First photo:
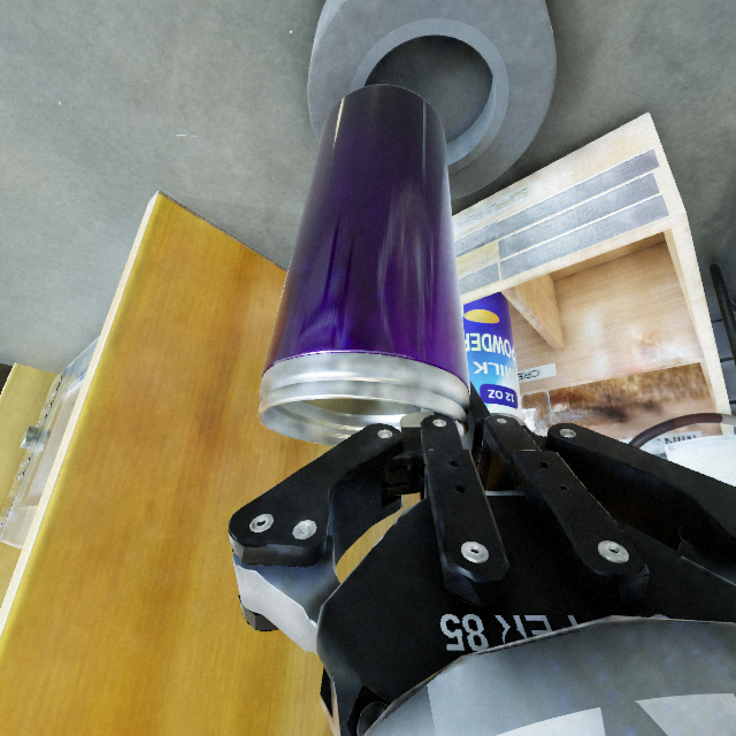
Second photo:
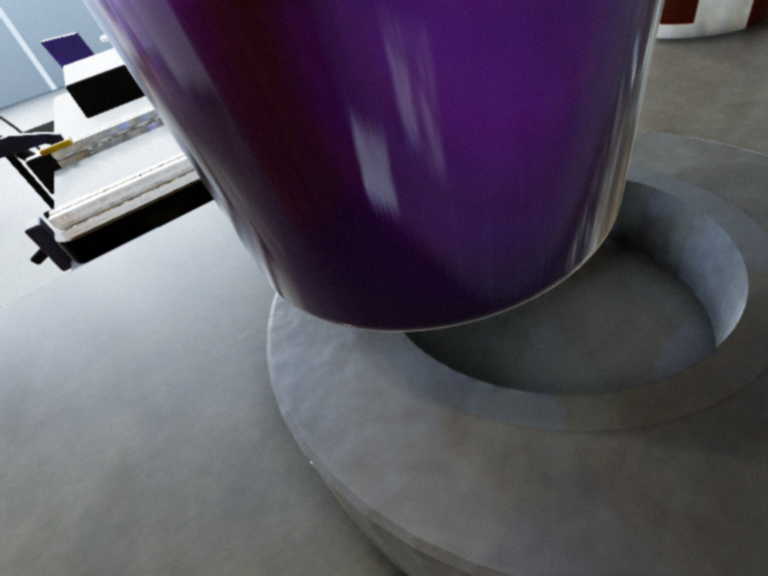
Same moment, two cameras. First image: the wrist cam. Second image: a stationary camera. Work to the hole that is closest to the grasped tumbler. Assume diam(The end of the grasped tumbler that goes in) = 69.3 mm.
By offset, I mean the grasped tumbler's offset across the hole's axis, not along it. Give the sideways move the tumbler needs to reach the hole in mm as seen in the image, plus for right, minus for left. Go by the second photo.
+23 mm
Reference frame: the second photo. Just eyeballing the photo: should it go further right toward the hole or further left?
It should go further right.
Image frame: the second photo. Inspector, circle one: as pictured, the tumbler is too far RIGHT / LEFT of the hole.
Left
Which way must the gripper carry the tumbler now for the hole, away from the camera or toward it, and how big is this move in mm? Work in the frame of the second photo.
Away from the camera, 7 mm.
